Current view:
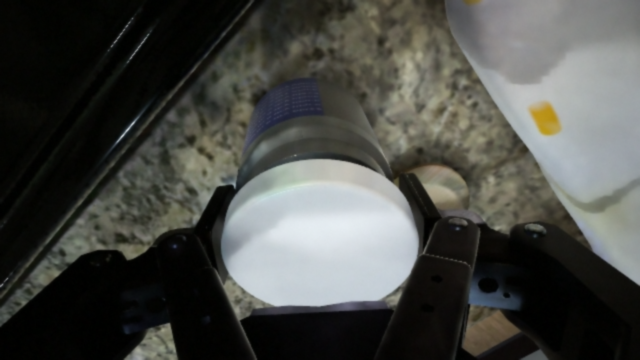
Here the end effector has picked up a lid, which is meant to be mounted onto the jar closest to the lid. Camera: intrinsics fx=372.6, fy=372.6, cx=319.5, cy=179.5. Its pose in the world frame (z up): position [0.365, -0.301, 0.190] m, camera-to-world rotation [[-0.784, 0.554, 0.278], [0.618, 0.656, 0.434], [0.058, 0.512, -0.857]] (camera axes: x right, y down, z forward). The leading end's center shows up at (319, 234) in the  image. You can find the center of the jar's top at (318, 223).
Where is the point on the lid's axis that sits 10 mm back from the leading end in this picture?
(320, 256)
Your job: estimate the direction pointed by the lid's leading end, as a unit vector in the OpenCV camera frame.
[-0.01, -0.63, 0.78]
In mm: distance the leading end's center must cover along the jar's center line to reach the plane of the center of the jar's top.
5.6 mm
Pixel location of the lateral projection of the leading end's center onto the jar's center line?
(319, 233)
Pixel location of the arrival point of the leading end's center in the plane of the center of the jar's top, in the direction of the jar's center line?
(318, 224)
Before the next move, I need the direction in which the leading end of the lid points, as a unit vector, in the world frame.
[-0.12, -0.08, -0.99]
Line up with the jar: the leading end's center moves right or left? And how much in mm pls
left, 0.1 mm
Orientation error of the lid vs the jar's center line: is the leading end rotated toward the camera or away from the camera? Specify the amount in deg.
toward, 7.8°
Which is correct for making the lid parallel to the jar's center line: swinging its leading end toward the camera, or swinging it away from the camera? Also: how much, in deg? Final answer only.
away, 7.8°
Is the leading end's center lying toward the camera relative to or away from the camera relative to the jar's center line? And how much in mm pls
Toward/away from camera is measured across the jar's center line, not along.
away, 0.4 mm
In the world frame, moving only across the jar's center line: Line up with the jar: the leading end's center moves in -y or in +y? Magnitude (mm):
-y, 0.4 mm
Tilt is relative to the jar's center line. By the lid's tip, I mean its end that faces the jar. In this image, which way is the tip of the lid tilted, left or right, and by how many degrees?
Right, 3.2 degrees
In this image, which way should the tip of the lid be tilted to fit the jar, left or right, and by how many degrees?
Left, 3.2 degrees
